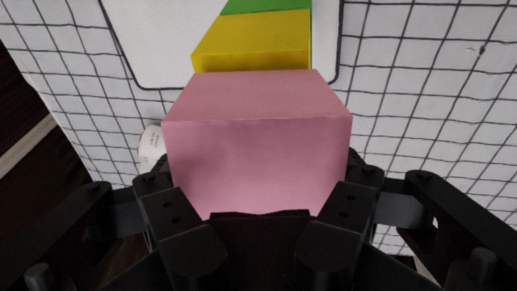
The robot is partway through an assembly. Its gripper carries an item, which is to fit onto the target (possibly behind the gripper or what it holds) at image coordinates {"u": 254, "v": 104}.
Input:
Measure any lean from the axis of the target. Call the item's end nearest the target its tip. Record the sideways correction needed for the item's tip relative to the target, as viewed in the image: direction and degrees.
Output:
Right, 6°

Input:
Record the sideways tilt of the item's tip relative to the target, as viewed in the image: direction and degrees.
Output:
Left, 6°

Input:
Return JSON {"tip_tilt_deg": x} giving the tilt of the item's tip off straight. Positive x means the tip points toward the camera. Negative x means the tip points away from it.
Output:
{"tip_tilt_deg": -16}

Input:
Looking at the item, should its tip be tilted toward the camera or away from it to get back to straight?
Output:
toward

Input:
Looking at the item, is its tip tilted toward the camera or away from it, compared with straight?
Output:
away

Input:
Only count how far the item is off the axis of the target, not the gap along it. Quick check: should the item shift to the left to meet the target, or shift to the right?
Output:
It should shift to the left.

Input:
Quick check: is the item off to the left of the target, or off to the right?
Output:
It's off to the right.

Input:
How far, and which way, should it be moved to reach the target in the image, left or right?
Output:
5 mm left

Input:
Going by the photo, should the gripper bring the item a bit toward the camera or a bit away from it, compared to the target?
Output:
A bit toward the camera, 5 mm.

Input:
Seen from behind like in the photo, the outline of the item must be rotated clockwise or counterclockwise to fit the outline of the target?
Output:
counterclockwise

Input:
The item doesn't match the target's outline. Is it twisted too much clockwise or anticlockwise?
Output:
clockwise
